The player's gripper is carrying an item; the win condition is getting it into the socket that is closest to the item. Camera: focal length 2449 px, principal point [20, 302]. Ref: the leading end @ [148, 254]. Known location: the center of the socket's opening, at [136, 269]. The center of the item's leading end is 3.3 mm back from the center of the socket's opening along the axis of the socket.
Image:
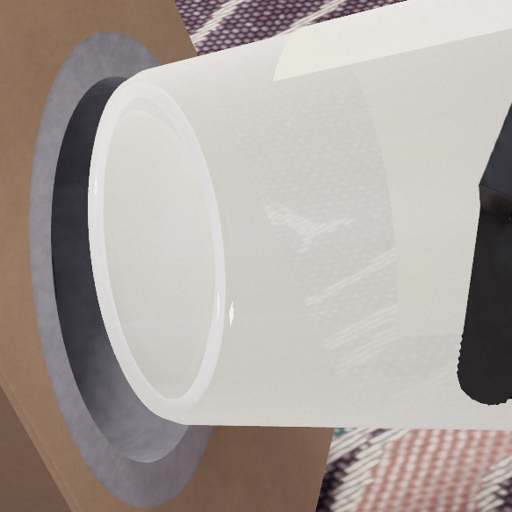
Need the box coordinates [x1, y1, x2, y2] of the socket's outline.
[51, 77, 210, 462]
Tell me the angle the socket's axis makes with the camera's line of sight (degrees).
66
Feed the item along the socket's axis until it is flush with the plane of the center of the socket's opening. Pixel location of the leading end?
[129, 256]
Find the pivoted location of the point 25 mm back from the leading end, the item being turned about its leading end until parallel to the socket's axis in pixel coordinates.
[299, 240]
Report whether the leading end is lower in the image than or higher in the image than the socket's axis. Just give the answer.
higher
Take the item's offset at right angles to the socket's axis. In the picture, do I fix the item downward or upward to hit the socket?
Fix it downward in the picture.
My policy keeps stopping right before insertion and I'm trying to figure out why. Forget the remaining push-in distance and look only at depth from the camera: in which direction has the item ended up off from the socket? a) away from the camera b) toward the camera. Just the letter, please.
b
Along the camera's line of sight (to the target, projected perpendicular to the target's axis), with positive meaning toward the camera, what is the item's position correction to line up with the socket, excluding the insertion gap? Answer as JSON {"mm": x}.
{"mm": -2.2}
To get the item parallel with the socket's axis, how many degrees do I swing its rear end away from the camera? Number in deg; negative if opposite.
-2
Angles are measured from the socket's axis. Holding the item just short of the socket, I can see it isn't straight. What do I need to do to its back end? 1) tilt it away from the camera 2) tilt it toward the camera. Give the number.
2
